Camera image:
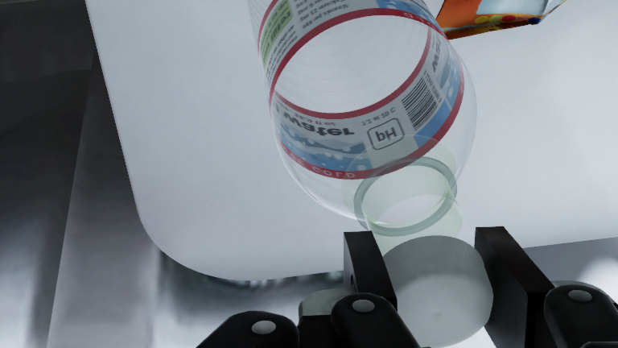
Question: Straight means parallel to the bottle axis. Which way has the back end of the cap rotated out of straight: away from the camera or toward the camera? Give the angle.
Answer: Toward the camera, 7°
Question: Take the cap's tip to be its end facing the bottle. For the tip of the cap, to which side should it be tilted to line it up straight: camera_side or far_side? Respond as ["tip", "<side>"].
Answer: ["tip", "camera_side"]
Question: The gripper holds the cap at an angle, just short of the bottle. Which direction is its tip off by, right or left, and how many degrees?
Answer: Right, 4 degrees
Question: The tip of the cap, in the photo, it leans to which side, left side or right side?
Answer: right
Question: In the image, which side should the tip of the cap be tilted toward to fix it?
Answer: Left
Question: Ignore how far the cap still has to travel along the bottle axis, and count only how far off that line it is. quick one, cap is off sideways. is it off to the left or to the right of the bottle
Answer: to the left
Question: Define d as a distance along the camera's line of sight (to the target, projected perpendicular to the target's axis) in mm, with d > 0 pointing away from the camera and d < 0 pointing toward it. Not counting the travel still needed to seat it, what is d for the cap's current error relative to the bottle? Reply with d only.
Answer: 1.8
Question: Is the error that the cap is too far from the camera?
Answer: Yes
